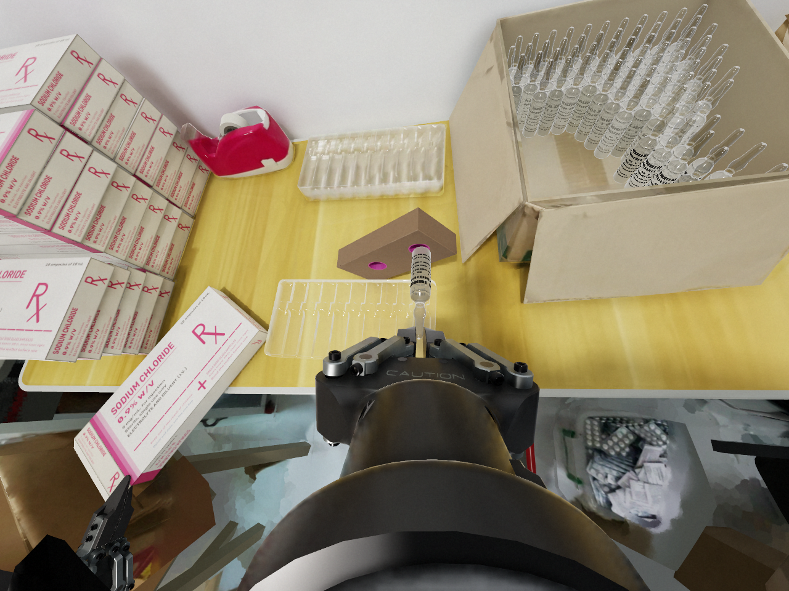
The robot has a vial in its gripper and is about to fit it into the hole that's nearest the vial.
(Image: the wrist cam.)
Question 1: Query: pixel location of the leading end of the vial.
[421, 252]
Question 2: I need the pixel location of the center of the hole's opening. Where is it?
[419, 249]
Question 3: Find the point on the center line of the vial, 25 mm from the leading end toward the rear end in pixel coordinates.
[420, 272]
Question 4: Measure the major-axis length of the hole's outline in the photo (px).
19
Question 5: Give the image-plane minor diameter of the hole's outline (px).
9
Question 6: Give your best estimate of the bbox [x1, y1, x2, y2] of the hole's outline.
[409, 244, 428, 253]
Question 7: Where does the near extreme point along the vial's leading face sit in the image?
[421, 245]
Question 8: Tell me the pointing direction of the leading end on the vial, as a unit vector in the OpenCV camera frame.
[0.08, -0.80, 0.60]
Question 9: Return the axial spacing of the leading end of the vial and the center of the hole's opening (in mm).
4.9
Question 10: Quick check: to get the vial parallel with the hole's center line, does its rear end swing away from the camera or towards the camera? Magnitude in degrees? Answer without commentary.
18° away
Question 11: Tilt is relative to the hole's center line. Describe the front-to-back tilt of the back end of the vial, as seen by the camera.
Leaning toward the camera
